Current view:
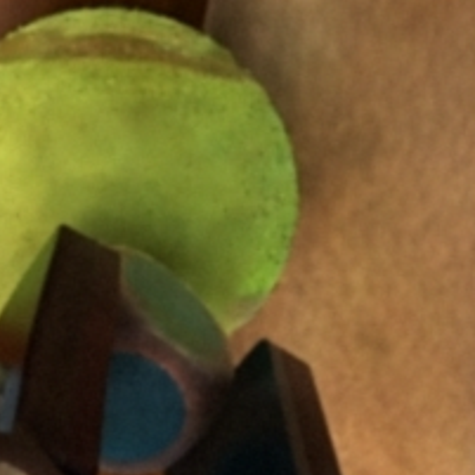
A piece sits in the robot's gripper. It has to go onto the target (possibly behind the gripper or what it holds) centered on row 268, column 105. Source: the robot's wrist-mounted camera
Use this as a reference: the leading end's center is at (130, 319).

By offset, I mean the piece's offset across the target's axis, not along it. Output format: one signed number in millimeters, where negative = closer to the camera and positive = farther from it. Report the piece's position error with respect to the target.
5
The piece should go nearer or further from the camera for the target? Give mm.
Nearer, 5 mm.
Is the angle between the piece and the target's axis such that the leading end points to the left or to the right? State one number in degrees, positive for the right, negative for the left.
-1
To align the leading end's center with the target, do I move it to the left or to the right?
Left
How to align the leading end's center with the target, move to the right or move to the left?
Left
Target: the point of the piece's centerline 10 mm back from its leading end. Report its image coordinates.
(130, 359)
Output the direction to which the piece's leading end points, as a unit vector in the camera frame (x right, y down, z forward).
[-0.04, -0.45, 0.89]
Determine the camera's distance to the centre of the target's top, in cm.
10.7 cm
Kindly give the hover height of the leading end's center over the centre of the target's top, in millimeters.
5 mm
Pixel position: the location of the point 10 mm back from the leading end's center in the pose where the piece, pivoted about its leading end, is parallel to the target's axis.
(129, 358)
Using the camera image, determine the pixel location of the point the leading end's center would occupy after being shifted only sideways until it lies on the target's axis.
(103, 285)
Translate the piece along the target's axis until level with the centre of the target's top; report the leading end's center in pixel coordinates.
(130, 302)
